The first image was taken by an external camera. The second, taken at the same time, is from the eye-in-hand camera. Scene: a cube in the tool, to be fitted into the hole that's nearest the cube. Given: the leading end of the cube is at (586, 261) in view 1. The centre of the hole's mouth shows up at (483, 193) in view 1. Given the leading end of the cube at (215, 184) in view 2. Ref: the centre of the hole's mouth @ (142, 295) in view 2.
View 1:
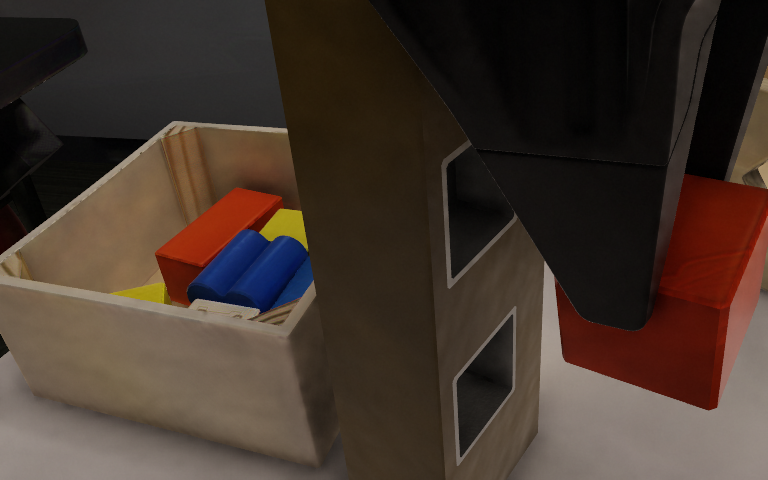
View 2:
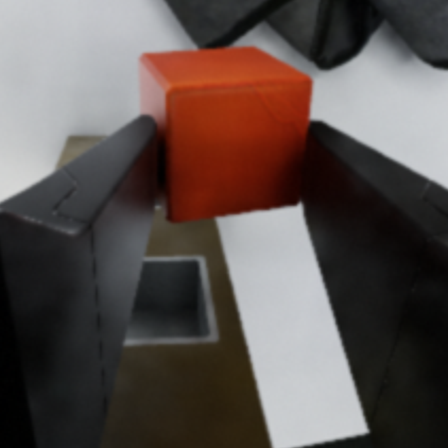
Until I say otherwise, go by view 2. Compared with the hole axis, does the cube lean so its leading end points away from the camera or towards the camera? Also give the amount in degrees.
away, 2°

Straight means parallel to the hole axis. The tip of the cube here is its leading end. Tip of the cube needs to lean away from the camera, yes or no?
No
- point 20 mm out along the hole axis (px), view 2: (141, 227)
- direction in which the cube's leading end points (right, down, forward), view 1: [-0.81, -0.23, 0.54]
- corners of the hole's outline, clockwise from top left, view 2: (87, 262), (198, 259), (210, 336), (73, 341)

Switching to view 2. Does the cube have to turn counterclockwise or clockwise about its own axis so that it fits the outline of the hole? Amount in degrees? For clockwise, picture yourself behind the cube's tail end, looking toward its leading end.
clockwise, 12°
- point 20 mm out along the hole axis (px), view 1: (563, 214)

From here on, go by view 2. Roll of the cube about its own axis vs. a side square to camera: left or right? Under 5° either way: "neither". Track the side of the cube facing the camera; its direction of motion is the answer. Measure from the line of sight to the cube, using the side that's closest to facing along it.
right
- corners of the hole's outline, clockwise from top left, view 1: (446, 165), (515, 109), (514, 217), (451, 280)

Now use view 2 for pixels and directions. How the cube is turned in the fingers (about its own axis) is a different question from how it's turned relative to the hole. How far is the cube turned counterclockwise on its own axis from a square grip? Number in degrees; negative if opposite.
17
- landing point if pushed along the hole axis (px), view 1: (444, 220)
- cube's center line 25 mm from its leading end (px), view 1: (722, 296)

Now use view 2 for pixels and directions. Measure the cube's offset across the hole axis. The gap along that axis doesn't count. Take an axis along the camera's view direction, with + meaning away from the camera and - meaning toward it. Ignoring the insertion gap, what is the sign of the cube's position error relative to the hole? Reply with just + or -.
-

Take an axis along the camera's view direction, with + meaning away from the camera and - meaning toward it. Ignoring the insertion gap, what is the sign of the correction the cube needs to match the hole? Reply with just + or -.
+
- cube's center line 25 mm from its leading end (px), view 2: (218, 81)
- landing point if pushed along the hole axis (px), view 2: (211, 299)

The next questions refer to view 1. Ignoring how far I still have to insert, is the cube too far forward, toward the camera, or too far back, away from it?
It's too far forward.

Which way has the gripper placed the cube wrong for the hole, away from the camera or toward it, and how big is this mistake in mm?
Toward the camera, 15 mm.
